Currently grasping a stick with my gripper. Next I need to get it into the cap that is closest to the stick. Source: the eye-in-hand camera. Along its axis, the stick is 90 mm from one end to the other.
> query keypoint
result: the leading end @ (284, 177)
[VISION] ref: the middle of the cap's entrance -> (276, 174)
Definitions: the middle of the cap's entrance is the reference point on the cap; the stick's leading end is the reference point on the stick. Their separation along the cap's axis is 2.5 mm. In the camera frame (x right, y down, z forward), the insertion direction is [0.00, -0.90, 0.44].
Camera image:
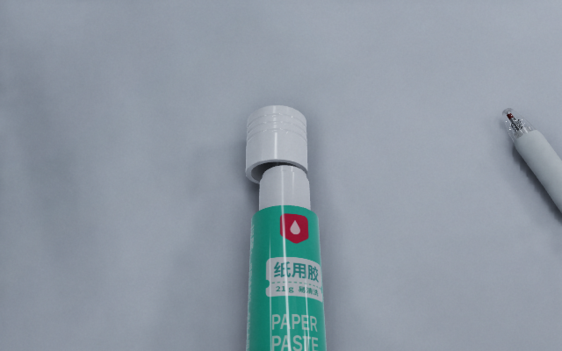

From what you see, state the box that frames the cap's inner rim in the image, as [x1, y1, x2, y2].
[250, 161, 302, 184]
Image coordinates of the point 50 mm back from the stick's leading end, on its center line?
(285, 305)
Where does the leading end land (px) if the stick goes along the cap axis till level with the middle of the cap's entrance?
(284, 171)
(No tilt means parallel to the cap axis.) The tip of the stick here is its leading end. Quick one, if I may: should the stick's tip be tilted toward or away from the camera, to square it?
Toward
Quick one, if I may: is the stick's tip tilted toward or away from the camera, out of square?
Away
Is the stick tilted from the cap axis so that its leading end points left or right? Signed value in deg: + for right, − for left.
0
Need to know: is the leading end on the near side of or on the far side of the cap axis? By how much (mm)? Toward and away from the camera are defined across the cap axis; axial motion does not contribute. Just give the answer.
near side, 2.0 mm
